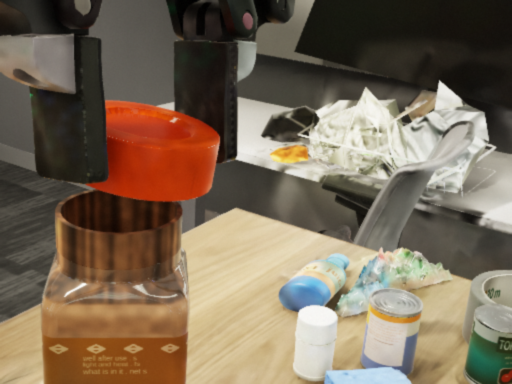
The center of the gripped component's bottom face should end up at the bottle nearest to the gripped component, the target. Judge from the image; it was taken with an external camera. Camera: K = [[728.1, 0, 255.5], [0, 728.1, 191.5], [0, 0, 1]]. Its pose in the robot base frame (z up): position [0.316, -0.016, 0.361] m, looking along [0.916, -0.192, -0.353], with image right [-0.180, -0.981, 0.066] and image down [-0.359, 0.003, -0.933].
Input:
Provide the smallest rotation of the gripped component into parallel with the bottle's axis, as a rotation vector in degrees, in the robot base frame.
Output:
[-9, 1, 0]
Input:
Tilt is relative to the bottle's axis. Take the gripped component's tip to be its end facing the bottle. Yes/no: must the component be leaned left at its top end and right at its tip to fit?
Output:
yes
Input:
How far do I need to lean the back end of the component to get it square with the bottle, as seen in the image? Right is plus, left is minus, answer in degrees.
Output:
-8.7°
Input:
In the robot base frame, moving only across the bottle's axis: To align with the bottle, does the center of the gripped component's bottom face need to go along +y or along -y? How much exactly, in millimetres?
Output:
5.1 mm +y
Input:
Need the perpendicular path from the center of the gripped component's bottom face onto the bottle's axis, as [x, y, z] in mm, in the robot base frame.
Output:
[0.4, 5.1, 0.0]
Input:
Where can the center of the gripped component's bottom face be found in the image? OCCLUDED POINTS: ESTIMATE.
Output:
(137, 171)
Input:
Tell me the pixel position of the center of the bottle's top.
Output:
(119, 209)
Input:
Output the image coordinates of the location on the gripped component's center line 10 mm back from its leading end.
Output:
(142, 139)
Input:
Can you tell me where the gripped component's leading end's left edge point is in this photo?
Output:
(59, 159)
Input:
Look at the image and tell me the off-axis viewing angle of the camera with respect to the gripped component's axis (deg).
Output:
70.3
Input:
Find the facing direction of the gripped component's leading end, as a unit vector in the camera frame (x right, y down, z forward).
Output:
[-0.22, 0.92, 0.33]
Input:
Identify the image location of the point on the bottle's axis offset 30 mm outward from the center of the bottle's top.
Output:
(119, 112)
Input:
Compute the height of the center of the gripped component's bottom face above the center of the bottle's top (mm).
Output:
12.2
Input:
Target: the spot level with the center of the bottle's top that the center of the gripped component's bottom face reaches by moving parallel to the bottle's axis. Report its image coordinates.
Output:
(136, 209)
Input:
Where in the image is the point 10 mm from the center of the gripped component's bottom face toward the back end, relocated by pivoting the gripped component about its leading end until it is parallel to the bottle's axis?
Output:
(137, 138)
